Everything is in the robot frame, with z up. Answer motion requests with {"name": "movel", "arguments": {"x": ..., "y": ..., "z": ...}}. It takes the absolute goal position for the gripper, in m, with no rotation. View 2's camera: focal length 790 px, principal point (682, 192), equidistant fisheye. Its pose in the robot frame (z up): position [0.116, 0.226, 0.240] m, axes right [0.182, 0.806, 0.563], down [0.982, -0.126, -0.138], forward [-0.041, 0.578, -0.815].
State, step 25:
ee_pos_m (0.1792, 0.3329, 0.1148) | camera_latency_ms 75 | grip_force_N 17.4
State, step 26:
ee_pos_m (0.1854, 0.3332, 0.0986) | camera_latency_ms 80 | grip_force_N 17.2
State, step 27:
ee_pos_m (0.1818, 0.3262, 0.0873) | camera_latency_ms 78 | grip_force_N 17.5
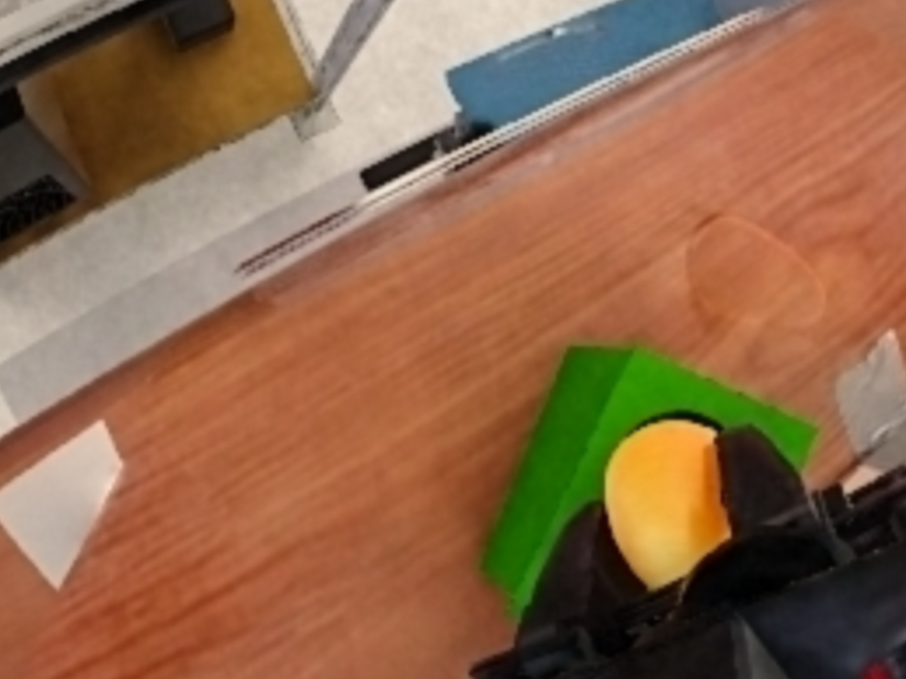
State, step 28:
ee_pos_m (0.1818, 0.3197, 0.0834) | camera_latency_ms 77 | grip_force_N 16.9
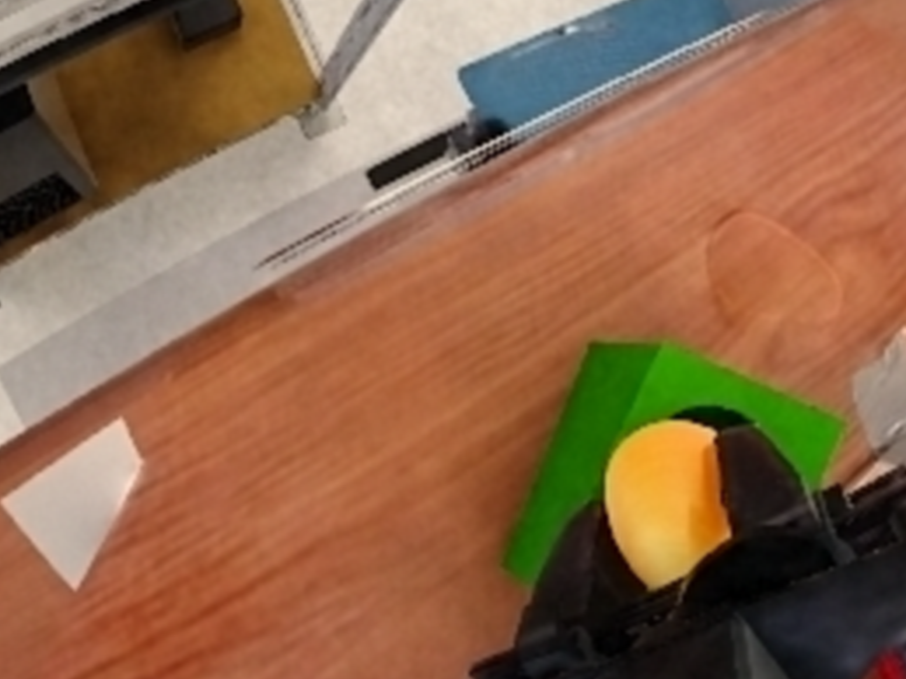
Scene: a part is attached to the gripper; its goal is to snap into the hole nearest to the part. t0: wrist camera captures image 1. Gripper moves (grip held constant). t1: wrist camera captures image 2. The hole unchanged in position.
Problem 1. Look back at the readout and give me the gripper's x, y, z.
(0.1818, 0.3197, 0.0834)

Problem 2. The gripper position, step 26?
(0.1854, 0.3332, 0.0986)

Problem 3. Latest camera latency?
77 ms
